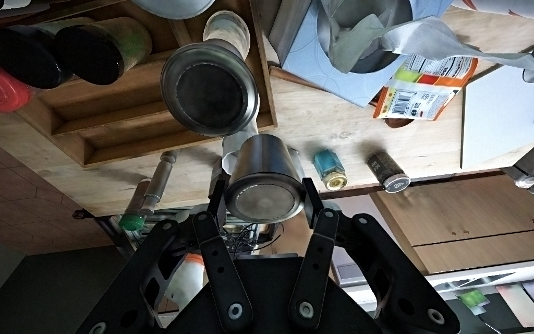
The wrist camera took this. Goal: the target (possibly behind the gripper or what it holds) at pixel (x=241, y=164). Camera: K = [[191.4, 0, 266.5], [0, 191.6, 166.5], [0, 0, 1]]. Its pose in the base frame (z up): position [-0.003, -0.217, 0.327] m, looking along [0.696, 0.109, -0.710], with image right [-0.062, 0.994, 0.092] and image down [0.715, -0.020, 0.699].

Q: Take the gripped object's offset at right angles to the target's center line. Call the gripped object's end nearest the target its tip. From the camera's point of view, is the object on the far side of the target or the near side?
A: The near side
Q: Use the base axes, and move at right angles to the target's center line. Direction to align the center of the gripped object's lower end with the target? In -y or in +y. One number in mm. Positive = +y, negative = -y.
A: -23
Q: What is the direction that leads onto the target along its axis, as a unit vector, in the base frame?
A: [0.00, 0.00, -1.00]
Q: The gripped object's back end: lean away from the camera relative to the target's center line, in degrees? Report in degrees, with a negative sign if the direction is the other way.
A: -1
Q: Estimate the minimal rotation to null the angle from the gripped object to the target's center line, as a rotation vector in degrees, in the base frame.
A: [-4, 1, 0]
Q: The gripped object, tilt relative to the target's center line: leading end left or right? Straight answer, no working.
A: right
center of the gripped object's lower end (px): [263, 153]
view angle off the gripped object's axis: 39 deg
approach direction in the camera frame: [-0.09, -0.70, 0.71]
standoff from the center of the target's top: 9 mm
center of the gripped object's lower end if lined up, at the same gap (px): [241, 170]
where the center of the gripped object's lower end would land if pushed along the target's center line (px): [263, 148]
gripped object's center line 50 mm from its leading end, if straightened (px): [268, 193]
